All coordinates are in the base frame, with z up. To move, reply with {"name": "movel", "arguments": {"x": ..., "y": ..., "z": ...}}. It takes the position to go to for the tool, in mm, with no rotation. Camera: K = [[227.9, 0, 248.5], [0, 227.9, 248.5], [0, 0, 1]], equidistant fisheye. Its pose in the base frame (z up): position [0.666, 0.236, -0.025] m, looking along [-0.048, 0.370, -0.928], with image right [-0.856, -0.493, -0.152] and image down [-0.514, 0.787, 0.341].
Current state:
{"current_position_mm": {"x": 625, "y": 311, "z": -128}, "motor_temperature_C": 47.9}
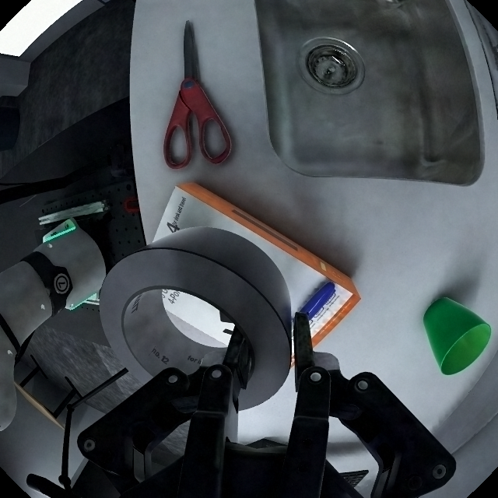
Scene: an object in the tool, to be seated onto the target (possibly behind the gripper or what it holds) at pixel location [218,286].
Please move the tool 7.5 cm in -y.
{"name": "movel", "arguments": {"x": 625, "y": 236, "z": -128}}
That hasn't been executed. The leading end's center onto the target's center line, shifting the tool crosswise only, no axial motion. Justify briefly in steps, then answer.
Now at {"x": 625, "y": 311, "z": -128}
Move by {"x": 0, "y": 12, "z": 0}
x: 625 + 0 = 625
y: 311 + 12 = 323
z: -128 + 0 = -128
So: {"name": "movel", "arguments": {"x": 625, "y": 323, "z": -128}}
